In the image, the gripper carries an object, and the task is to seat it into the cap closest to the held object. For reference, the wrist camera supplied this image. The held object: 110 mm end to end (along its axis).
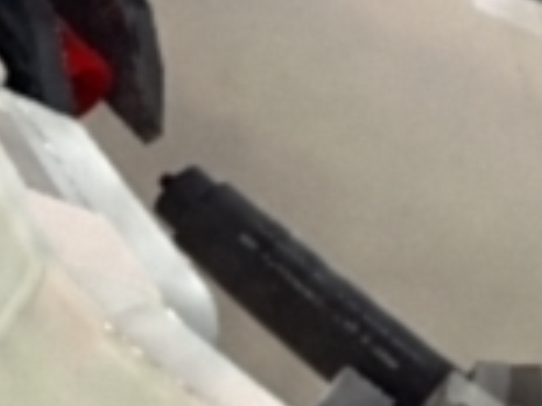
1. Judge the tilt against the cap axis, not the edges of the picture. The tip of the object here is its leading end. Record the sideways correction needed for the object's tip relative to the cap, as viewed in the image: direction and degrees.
Right, 4.2°
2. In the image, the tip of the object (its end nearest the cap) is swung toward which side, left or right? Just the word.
left
